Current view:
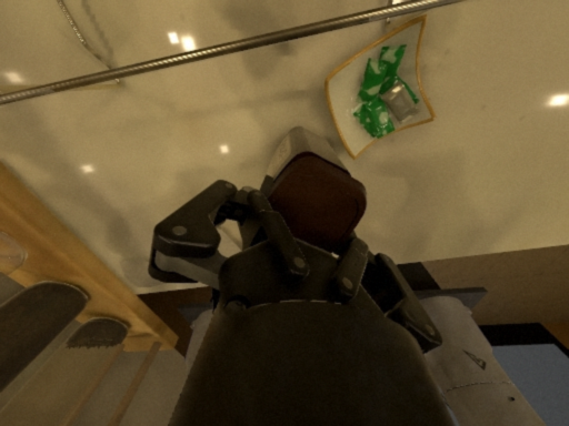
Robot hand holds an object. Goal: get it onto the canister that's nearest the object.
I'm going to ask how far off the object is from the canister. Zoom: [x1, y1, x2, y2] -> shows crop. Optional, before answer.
[170, 90, 390, 310]
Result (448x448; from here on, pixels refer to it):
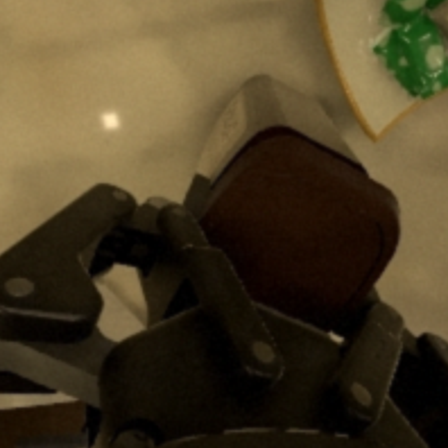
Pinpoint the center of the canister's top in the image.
[266, 237]
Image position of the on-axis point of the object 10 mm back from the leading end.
[268, 280]
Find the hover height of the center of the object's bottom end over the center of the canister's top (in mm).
18.2 mm
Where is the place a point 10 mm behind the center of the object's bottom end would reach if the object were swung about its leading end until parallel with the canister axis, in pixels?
[272, 280]
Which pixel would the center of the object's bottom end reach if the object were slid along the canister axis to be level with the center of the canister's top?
[266, 238]
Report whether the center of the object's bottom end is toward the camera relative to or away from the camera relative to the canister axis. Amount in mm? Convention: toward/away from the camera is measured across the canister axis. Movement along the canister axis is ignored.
away, 0.6 mm
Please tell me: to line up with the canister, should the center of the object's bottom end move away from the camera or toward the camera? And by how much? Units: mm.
toward, 0.6 mm
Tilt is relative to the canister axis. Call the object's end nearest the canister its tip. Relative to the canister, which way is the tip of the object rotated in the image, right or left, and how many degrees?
Right, 7 degrees
